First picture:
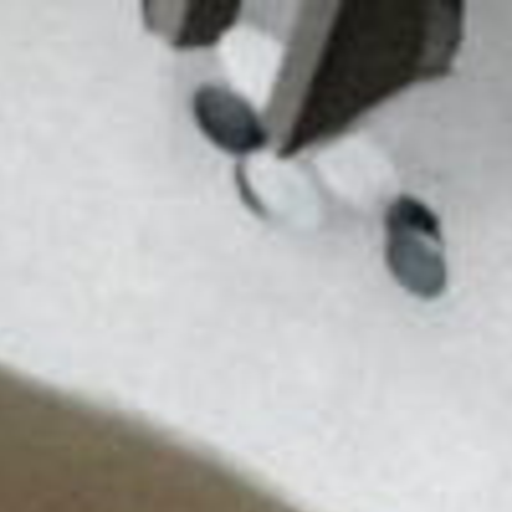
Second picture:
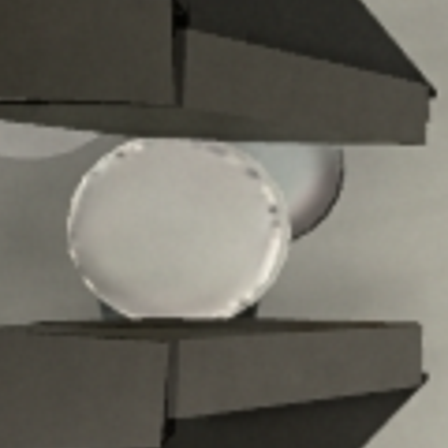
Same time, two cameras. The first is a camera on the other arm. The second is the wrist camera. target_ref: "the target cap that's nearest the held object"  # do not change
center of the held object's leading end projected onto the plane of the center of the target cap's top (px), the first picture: (261, 157)
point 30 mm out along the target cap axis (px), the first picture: (286, 81)
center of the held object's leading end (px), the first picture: (265, 76)

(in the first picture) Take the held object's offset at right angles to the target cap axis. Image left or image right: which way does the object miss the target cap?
Image left

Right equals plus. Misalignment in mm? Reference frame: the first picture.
-4.2 mm

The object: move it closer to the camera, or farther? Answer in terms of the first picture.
Closer

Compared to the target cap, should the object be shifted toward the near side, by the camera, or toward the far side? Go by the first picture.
Toward the near side, 5.9 mm.
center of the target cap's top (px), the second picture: (251, 165)
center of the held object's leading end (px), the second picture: (184, 229)
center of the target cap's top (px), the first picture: (279, 187)
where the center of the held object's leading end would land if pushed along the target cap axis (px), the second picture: (214, 219)

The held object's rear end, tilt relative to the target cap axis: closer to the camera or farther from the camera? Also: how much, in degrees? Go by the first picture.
4° farther

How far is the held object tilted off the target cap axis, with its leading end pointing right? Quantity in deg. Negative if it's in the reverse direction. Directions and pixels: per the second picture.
5
